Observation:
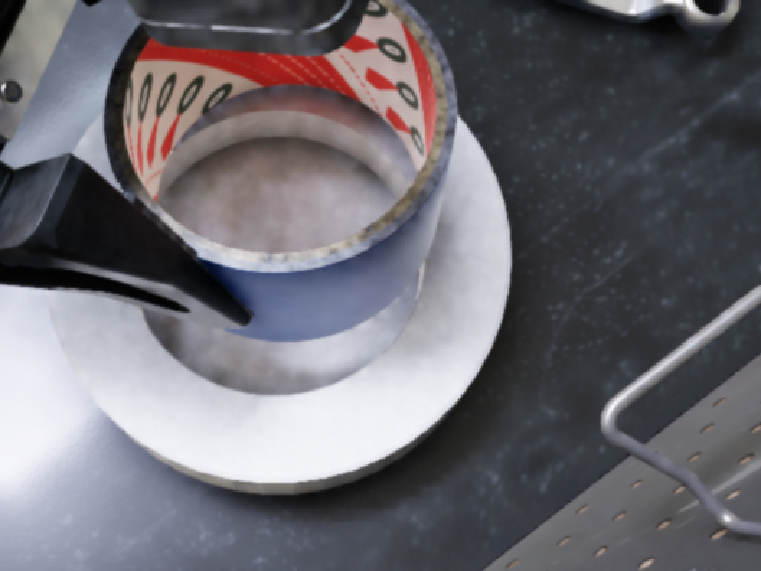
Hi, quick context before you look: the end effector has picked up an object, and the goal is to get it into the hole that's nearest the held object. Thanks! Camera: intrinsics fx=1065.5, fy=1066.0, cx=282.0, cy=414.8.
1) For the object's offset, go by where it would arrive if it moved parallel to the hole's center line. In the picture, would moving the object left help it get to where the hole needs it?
Yes
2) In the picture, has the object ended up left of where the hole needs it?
No
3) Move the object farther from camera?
No
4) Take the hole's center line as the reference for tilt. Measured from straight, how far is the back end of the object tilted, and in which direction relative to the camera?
5°, away from the camera
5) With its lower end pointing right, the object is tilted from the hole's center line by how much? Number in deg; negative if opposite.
1
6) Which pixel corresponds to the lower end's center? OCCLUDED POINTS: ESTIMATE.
x=288, y=201
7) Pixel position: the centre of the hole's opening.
x=275, y=249
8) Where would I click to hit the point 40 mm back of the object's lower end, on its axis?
x=280, y=125
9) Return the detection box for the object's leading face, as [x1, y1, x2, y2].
[139, 69, 438, 342]
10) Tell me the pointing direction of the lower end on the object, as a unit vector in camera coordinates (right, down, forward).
[0.05, 0.26, 0.96]
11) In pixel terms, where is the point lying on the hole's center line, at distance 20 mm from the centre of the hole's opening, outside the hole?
x=273, y=224
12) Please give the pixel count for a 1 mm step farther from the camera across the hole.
3.4
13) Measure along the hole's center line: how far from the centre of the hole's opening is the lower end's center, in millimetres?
6 mm
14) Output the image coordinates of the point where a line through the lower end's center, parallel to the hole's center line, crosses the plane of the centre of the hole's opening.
x=288, y=208
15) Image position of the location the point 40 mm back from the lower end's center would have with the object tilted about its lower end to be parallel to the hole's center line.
x=284, y=138
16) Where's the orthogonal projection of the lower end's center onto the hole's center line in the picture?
x=275, y=242
